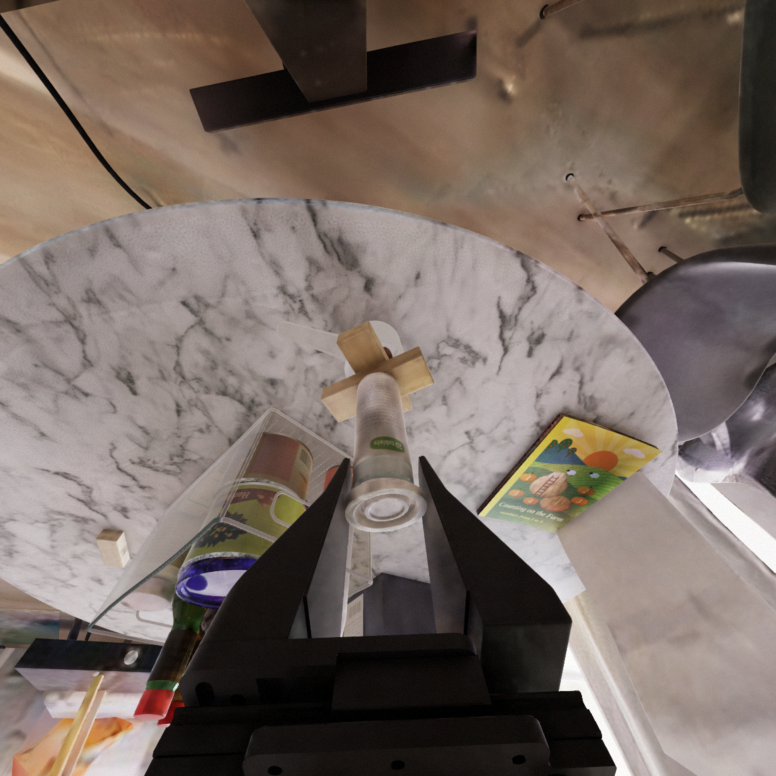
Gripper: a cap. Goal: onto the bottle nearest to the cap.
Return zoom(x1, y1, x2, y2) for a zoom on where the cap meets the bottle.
zoom(310, 420, 440, 550)
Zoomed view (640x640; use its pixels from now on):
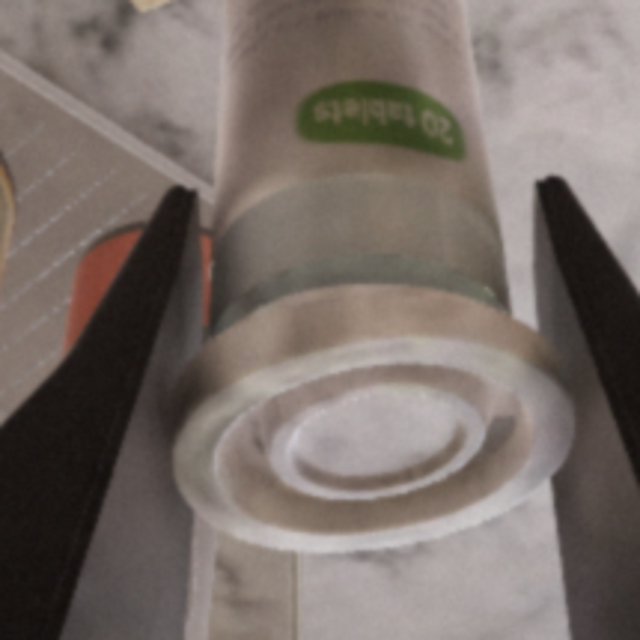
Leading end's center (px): [370, 383]
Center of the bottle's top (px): [362, 357]
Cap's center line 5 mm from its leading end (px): [371, 436]
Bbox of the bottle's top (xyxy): [206, 253, 515, 450]
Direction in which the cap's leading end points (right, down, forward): [-0.03, -0.60, 0.80]
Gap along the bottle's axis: 4.1 mm
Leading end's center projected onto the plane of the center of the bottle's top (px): [368, 342]

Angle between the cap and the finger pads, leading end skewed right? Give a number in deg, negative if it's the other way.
0

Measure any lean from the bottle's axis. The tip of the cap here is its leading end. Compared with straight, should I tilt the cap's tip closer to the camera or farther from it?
Farther from the camera.

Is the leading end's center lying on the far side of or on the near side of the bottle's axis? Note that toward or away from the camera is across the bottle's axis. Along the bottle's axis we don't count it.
Near side

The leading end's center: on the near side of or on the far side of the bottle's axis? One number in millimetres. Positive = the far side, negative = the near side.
-2.1

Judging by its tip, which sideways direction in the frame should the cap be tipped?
Left

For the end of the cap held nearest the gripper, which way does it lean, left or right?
left
